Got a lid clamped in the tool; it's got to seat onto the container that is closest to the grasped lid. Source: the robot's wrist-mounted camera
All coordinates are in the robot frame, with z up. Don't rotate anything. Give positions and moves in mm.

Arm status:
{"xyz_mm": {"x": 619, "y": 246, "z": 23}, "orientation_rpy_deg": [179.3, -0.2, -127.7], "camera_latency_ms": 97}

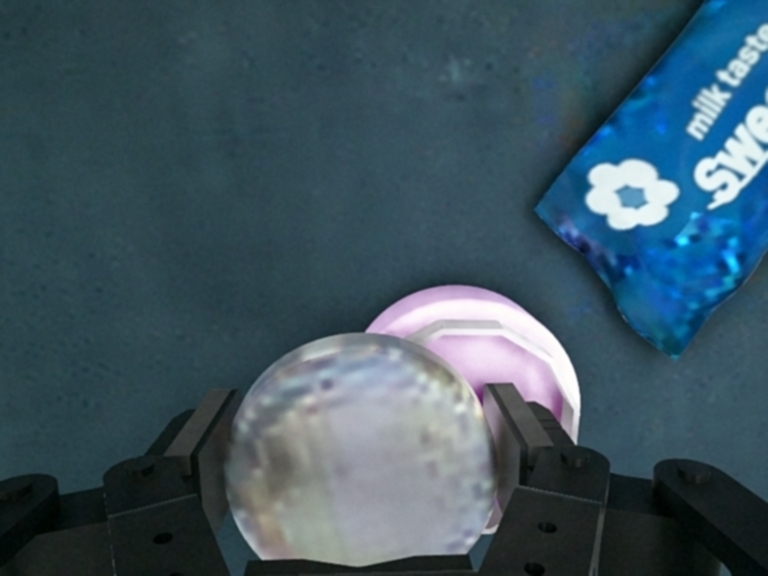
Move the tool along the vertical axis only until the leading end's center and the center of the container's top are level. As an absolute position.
{"x": 619, "y": 246, "z": 19}
